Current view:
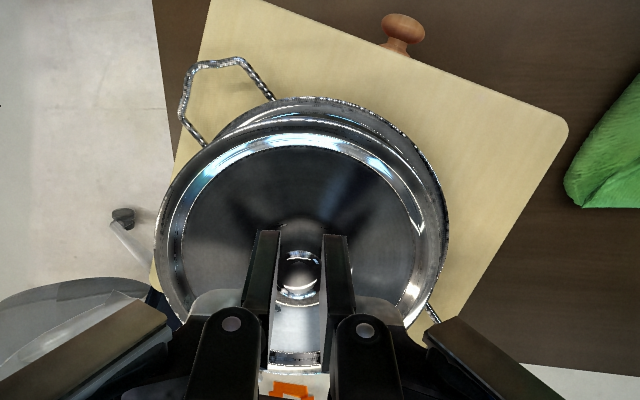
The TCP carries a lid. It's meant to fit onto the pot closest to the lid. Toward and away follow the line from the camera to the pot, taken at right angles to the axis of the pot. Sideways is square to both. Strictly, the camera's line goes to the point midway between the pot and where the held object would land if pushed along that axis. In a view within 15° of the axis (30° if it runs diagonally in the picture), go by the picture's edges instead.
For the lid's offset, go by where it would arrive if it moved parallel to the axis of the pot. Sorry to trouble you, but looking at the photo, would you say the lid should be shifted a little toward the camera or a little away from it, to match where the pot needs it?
toward

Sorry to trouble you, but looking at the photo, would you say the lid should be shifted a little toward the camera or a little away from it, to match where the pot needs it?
toward

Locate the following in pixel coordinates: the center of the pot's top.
(310, 233)

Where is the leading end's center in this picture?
(299, 258)

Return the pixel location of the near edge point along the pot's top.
(374, 111)

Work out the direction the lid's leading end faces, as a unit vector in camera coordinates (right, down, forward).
[-0.03, -0.34, 0.94]

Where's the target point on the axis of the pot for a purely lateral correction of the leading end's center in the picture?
(303, 247)

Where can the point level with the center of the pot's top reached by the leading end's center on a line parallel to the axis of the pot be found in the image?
(307, 243)

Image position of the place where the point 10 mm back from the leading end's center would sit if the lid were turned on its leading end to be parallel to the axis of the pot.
(292, 273)
